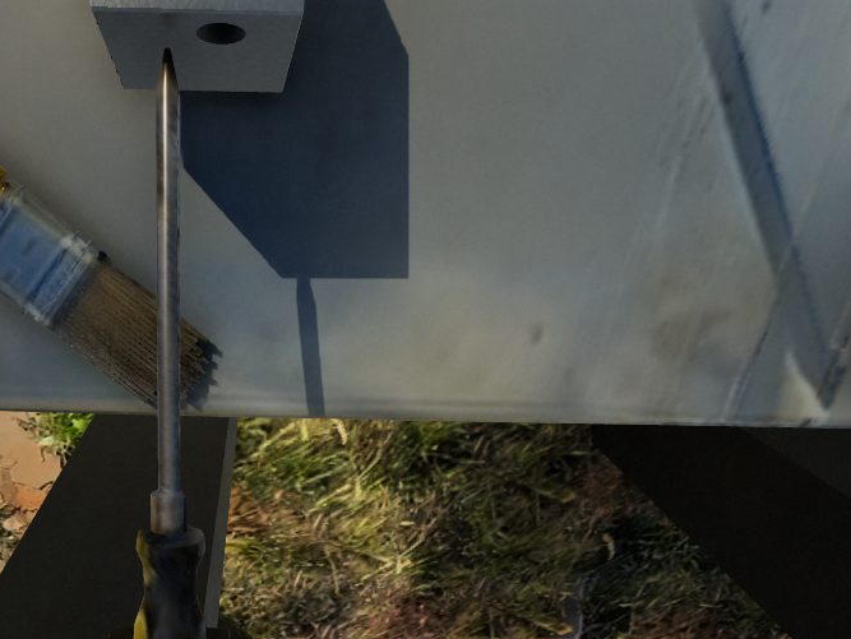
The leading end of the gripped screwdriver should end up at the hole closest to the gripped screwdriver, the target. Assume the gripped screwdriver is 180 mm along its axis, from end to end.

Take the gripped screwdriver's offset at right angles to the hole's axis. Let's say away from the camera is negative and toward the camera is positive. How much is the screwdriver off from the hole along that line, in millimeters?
-2 mm
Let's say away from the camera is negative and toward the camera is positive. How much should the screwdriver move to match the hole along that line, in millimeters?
+2 mm
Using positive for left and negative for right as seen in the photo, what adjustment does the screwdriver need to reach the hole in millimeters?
-10 mm
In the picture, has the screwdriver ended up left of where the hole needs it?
Yes
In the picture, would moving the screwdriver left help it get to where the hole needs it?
No
